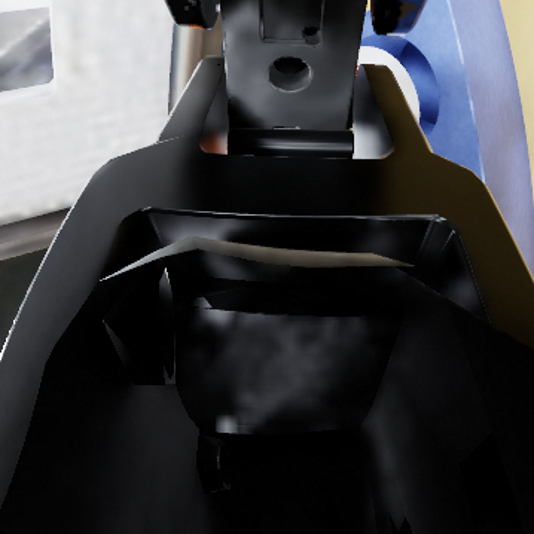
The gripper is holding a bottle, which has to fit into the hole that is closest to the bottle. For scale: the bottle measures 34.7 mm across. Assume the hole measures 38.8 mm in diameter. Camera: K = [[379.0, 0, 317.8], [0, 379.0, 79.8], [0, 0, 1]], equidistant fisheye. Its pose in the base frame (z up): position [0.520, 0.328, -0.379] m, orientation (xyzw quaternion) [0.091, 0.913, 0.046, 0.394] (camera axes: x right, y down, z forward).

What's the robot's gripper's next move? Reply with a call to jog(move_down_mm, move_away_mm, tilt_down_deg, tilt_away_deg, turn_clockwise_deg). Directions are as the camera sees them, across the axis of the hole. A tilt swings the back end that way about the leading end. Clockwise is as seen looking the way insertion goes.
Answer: jog(-1.8, 1.8, 1, -4, 0)

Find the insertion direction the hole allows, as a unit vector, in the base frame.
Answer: [0.00, 0.00, -1.00]

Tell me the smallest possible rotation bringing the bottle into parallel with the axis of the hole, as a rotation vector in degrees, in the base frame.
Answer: [0, -4, 0]

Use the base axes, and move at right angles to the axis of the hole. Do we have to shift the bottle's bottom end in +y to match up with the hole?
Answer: No

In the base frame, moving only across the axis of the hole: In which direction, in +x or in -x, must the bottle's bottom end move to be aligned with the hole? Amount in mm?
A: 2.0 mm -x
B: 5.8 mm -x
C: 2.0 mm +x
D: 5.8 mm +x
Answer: C

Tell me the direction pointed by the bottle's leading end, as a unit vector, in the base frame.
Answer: [-0.07, 0.00, -1.00]
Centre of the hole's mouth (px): x=385, y=94
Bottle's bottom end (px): x=372, y=105
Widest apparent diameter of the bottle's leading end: 118 px
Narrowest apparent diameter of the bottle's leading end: 85 px
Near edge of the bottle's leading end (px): x=417, y=90
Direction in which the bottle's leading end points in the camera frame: [0.76, -0.16, 0.63]
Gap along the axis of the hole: 9.8 mm
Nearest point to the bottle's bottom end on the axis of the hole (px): x=366, y=100
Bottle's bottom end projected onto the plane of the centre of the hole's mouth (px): x=391, y=98
